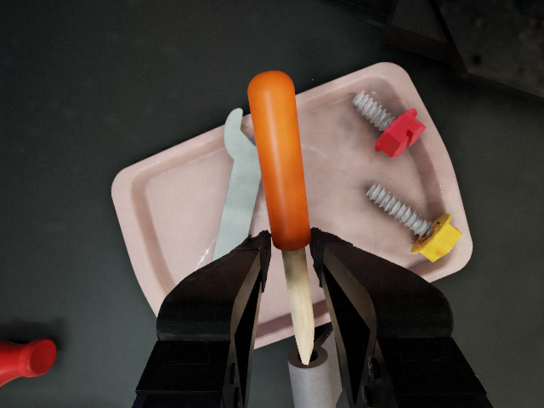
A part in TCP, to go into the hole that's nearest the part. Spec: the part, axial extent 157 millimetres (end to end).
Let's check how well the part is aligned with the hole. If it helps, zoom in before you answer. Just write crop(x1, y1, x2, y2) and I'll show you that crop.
crop(250, 268, 390, 408)
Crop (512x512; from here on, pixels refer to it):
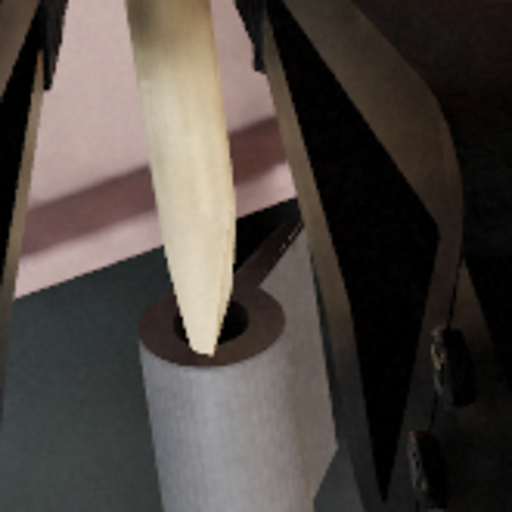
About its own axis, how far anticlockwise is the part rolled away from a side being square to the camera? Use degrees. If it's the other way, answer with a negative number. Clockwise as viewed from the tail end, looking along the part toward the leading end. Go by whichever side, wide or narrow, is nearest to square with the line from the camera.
-21
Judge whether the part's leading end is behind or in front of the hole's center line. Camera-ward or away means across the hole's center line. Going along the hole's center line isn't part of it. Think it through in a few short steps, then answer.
Leading end at (212, 321), hole at (211, 321)
Gap along the axis ≈ 3.4 mm
Pushed straight in, it lands at (215, 341)
Its miss has a component of 20.1 px toward the viewer
Scale that way ≈ 3.56 px/mm
Offset = 20.1 / 3.56 = 5.6 mm
Answer: In front
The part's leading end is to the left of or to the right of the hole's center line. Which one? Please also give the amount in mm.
Right, 0.2 mm
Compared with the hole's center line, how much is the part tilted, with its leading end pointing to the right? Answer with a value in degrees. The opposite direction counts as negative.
0
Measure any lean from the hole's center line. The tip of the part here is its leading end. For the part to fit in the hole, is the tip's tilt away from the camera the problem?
Yes
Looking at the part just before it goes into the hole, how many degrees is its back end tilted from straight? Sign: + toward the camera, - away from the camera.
+18°
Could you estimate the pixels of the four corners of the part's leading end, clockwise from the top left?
(210, 287), (232, 291), (214, 357), (191, 352)
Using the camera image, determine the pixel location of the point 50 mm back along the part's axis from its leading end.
(177, 70)
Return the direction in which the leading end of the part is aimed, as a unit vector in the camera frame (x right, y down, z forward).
[0.15, 0.93, 0.34]
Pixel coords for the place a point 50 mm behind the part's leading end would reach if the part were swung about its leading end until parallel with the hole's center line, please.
(169, 23)
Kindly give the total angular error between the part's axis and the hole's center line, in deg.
18°
